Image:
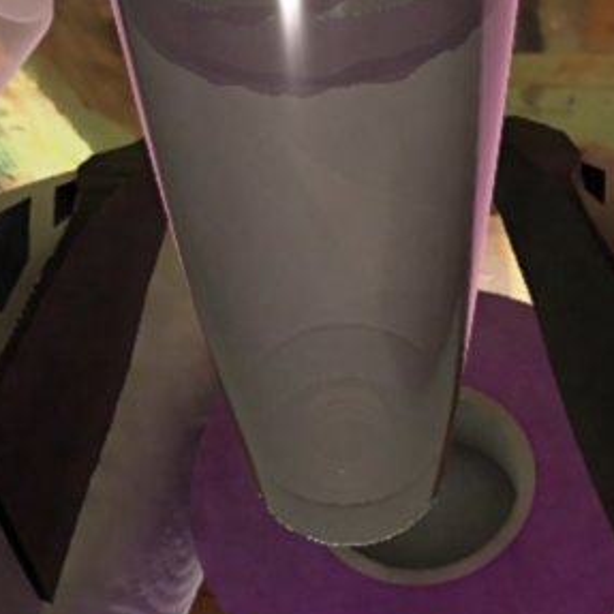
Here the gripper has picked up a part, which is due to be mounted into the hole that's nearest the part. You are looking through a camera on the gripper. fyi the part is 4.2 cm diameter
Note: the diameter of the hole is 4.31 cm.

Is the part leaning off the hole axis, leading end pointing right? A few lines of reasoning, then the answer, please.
Leading end at [348, 456]
50 mm back along its center line: [340, 353]
If it were straight, that would be at [299, 355]
The difference has a component of 38.2 px right
At about 5.85 px/mm, that's 38.2 / 5.85 = 6.5 mm
Its back end leans asin(6.5 / 50) = 7° that way, so its leading end points left
Answer: No
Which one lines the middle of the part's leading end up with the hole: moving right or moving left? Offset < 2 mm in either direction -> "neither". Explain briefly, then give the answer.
Leading end at [348, 456], hole at [419, 478]
Gap along the axis ≈ 6.3 mm
Pushed straight in, it lands at [352, 465]
Its miss has a component of 56.5 px left
Scale that way ≈ 4.57 px/mm
Offset = 56.5 / 4.57 = 12.4 mm
Answer: Right
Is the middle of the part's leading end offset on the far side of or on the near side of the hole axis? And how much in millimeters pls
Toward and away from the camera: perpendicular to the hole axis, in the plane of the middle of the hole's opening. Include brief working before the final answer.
Leading end at [348, 456], hole at [419, 478]
Gap along the axis ≈ 6.3 mm
Pushed straight in, it lands at [352, 465]
Its miss has a component of 35.2 px to the far side
Scale that way ≈ 4.06 px/mm
Offset = 35.2 / 4.06 = 8.7 mm
Answer: Far side, 8.7 mm
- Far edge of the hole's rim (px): [385, 400]
